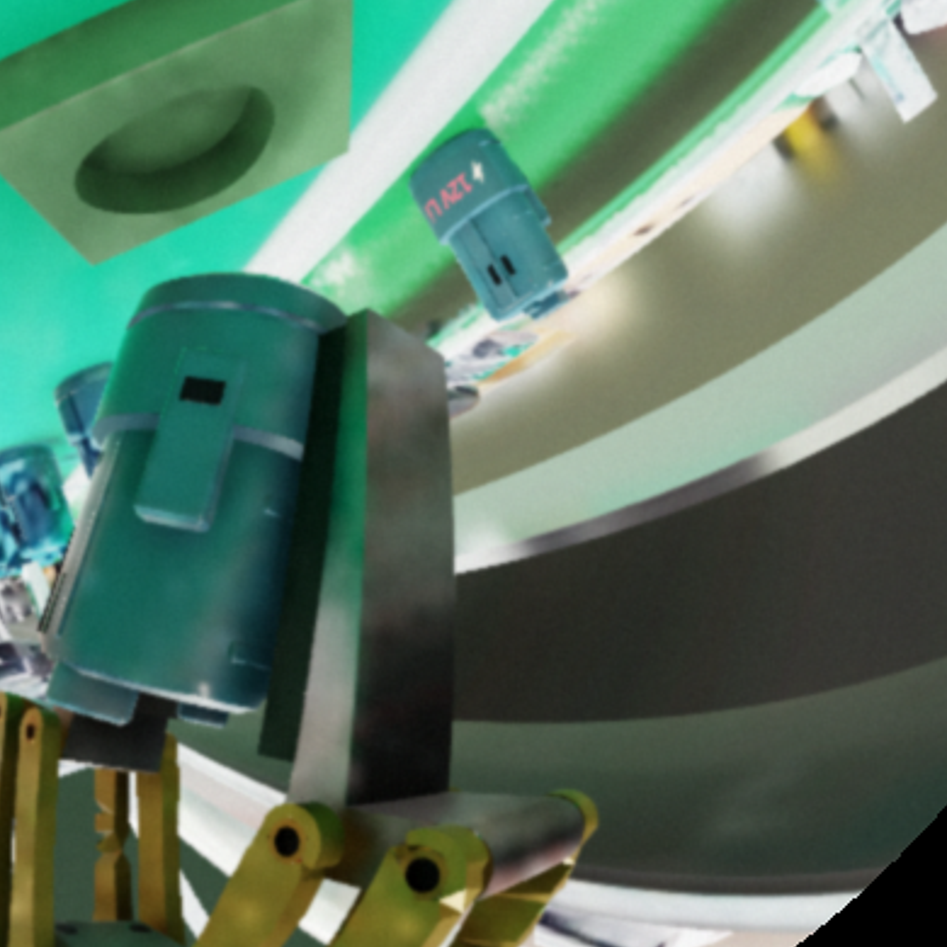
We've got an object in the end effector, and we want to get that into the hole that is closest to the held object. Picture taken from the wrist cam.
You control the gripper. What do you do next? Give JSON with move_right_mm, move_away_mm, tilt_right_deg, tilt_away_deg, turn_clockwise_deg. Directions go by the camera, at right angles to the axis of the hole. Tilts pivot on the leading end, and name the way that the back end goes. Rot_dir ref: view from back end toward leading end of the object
{"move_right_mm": 0.9, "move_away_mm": -2.7, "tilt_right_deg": 31, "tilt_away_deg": 24, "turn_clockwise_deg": 0}
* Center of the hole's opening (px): (181, 158)
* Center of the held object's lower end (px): (251, 326)
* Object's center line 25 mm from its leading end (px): (223, 437)
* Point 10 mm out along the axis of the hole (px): (197, 195)
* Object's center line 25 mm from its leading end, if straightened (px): (301, 439)
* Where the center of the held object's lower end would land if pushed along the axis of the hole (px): (179, 165)
